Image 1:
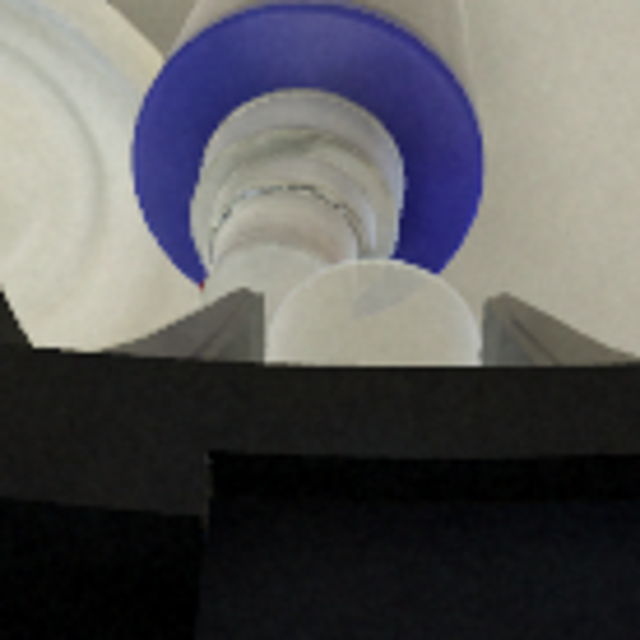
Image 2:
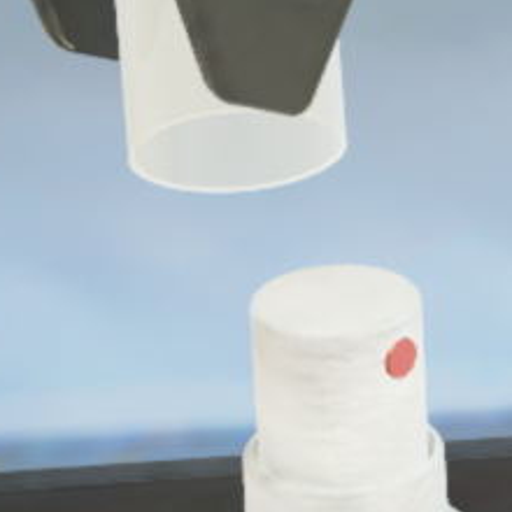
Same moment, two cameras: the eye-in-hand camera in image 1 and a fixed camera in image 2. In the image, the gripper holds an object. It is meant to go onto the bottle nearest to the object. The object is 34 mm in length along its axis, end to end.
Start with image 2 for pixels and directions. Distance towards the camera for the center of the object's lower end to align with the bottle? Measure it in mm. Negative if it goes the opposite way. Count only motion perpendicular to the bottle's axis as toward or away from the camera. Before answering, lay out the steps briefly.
Image 2: leading end at [237, 150], bottle at [335, 295]
Image 1: leading end at [373, 350], bottle at [275, 312]
Let g be the gap along the axis, d the offset away from image 2's camera, and s the offset to the right in image 2
s ≈ -8.9 mm
In image 2 it looks 15.3 mm out along the axis: 0.91 g + 0.41 d = 15.3
In image 1 it looks 10.8 mm across the axis (right is positive): 0.85 d - 0.53 s = 10.8
Solving: g = 13.6 mm, d = 7.2 mm
So: 7.2
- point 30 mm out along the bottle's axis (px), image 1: [251, 432]
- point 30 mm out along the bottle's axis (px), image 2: [317, 18]
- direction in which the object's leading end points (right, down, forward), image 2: [0.06, 0.92, 0.38]
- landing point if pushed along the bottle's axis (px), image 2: [246, 273]
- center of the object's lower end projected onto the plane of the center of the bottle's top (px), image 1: [376, 300]
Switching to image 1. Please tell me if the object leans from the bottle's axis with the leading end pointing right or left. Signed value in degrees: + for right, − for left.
0
